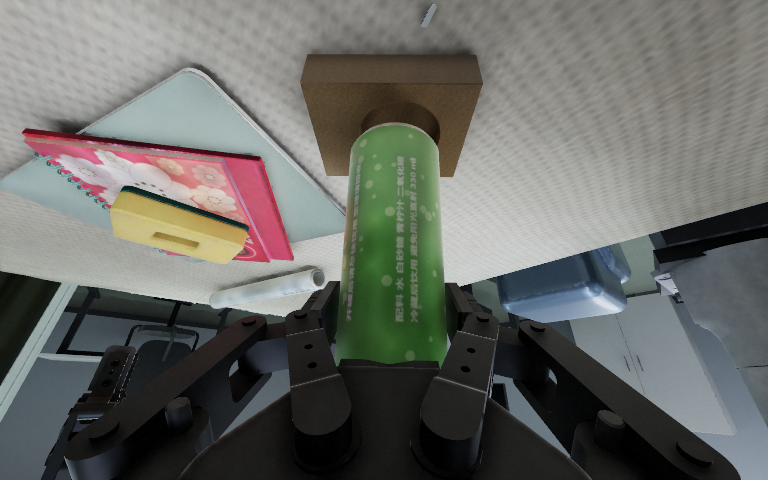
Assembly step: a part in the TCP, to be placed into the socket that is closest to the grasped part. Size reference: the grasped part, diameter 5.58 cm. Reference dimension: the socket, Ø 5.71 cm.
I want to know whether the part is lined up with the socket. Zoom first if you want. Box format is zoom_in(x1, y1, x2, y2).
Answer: zoom_in(170, 10, 630, 470)
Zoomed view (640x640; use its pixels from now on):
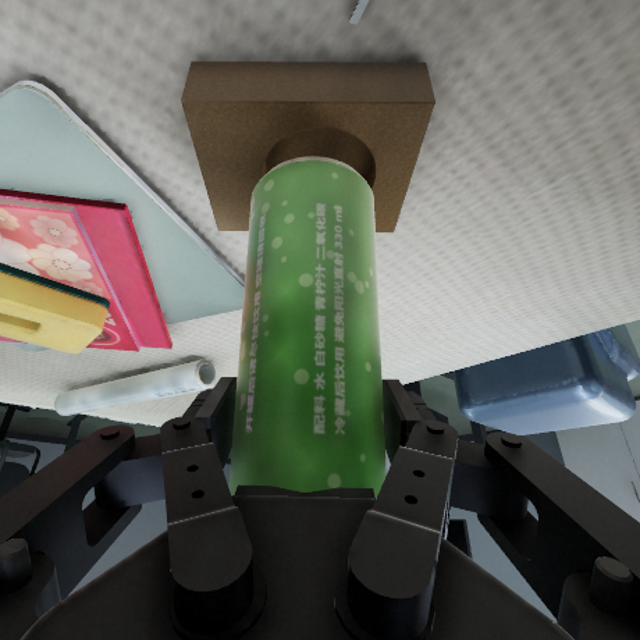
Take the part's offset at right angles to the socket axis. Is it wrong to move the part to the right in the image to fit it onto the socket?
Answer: No
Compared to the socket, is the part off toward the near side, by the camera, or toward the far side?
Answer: Toward the near side, 7.8 mm.
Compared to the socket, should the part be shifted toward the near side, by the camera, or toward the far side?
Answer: Toward the far side, 7.8 mm.
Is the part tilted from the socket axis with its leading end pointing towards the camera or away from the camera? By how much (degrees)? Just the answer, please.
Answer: 8.9 degrees towards
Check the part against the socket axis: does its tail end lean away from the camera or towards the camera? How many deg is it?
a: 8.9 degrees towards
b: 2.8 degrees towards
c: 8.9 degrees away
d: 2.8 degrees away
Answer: c
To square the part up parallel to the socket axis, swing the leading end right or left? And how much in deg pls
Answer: 0.7 degrees left
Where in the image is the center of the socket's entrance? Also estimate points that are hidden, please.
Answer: (318, 178)
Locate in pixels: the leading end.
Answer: (312, 193)
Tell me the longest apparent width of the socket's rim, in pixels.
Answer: 114
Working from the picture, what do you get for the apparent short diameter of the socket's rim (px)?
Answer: 91
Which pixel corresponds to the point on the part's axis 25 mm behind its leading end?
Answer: (311, 239)
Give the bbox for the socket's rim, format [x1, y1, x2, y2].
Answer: [262, 126, 375, 217]
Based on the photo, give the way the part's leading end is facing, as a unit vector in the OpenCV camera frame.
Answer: [0.03, -0.95, 0.33]
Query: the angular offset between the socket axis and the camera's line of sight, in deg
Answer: 41.7
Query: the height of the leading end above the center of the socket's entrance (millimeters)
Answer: 18.4
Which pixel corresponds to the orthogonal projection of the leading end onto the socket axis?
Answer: (318, 205)
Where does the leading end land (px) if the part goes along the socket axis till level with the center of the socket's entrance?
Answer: (312, 165)
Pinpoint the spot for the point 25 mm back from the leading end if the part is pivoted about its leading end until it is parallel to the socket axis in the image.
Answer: (312, 234)
